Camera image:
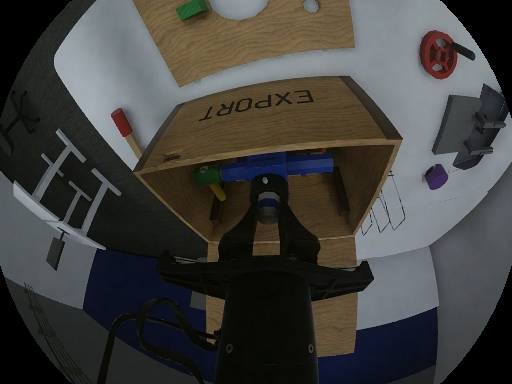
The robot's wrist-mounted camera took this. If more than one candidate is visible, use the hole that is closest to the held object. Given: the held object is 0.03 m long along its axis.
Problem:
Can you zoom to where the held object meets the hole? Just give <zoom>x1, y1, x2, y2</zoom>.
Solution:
<zoom>220, 170, 320, 270</zoom>
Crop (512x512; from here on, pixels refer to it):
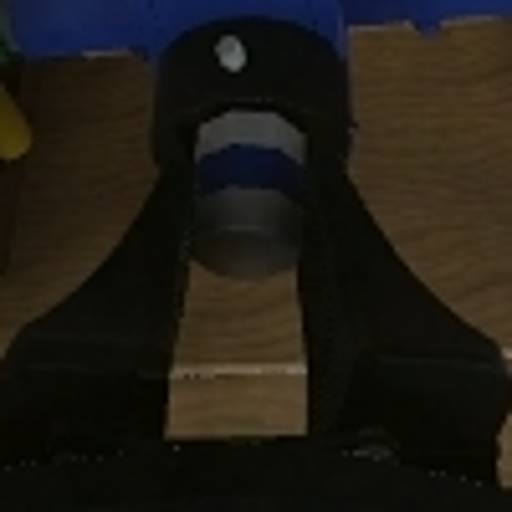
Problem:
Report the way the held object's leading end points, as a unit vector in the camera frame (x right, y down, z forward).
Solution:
[0.06, -0.81, 0.59]
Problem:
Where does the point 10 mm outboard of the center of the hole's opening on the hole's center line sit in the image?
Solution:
[249, 197]
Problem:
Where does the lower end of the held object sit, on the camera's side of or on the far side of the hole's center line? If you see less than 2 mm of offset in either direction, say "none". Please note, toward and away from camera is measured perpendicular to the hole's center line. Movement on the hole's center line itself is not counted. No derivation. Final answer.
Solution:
camera's side
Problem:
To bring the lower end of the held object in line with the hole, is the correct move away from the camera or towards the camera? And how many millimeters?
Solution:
away, 11 mm
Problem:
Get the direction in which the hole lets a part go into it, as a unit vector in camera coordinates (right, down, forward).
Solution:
[0.06, -0.81, 0.58]
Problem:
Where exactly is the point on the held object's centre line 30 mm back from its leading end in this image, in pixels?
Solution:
[245, 260]
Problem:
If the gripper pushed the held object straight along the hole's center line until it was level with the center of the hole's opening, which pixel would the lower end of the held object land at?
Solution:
[249, 132]
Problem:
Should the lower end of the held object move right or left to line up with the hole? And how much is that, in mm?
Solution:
0 mm
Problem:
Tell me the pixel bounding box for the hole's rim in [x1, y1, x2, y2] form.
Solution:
[173, 115, 319, 196]
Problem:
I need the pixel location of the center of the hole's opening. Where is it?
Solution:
[250, 158]
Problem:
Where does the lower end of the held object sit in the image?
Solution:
[249, 135]
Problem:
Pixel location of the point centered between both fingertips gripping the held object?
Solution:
[247, 204]
